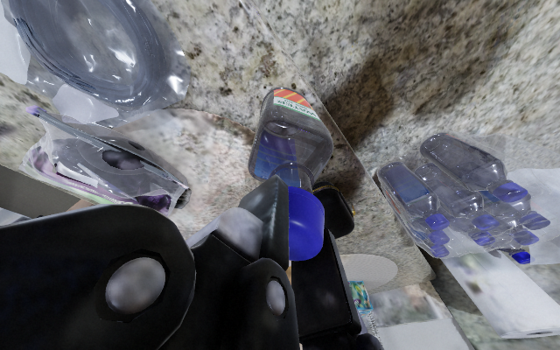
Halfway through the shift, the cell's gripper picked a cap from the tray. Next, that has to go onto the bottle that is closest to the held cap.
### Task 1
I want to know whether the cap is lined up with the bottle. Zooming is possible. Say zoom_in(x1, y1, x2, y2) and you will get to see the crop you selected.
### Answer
zoom_in(220, 120, 370, 270)
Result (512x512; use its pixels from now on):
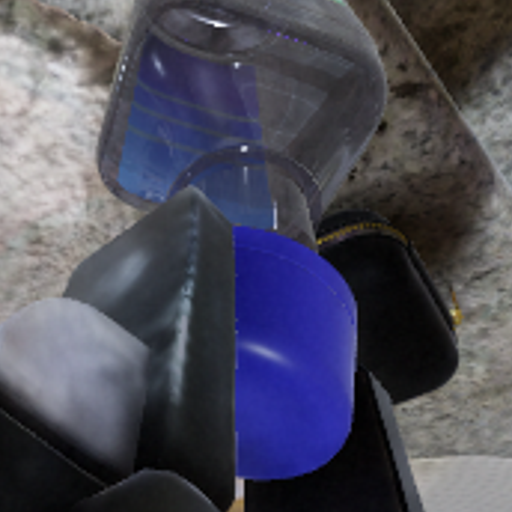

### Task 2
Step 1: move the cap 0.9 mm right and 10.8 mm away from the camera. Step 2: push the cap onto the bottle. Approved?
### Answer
No. Tilt the cap's rear end 14 degrees right and 2 degrees away from the camera, pivoting on its leading end. Then make that move, and guide it straight on.

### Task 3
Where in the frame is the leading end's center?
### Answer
(246, 305)

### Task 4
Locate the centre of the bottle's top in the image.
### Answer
(248, 268)

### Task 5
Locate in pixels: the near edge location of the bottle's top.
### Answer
(243, 214)

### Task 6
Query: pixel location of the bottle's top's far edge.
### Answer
(252, 313)

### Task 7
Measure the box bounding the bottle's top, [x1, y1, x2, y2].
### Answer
[177, 214, 319, 313]

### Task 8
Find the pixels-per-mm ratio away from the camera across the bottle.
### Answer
3.9

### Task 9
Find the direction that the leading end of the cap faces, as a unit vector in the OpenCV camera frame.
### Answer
[0.23, -0.59, 0.77]

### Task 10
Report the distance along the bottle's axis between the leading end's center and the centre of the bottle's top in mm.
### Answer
17.4 mm

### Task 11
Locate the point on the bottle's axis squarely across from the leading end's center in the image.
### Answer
(256, 350)

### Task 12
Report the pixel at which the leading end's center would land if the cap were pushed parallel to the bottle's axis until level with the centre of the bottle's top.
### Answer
(239, 224)

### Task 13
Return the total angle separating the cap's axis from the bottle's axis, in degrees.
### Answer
14

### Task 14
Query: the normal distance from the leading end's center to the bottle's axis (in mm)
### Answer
10.8
